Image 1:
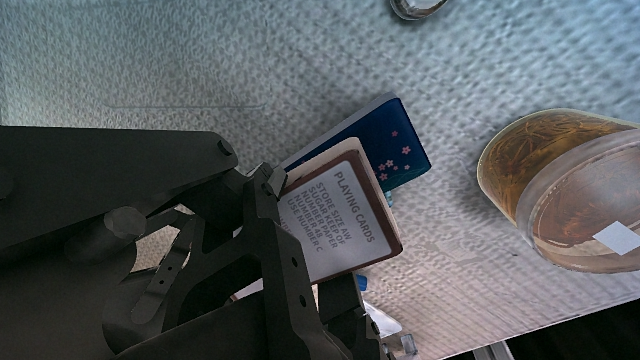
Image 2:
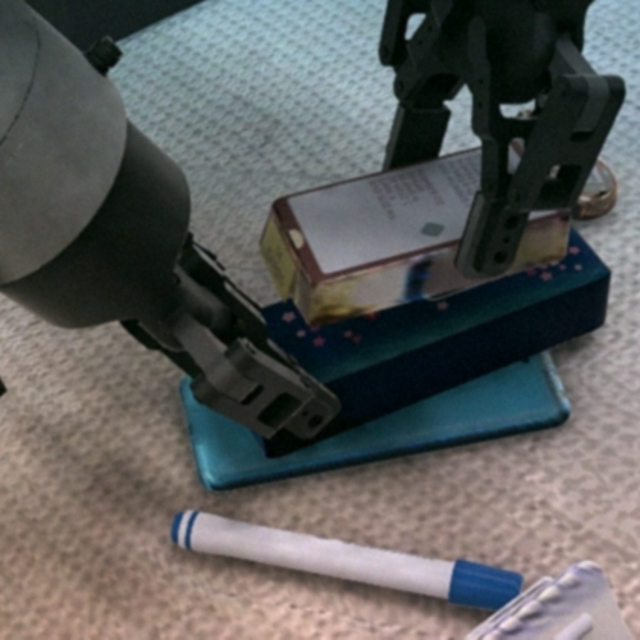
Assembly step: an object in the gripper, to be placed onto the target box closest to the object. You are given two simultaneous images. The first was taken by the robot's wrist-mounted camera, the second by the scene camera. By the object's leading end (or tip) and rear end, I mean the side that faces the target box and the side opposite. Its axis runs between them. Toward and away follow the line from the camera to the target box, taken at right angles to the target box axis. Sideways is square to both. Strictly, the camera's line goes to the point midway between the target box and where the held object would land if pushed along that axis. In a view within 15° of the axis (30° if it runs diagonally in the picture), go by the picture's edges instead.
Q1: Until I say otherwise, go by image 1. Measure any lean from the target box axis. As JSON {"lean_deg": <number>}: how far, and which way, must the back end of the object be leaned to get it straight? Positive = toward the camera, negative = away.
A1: {"lean_deg": -4}
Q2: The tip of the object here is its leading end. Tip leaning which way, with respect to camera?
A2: Away from the camera.
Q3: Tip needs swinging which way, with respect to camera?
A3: Toward the camera.
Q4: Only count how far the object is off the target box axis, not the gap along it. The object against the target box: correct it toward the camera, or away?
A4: toward the camera
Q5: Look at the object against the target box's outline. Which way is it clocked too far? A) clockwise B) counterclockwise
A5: A
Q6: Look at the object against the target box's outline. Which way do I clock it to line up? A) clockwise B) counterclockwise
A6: B
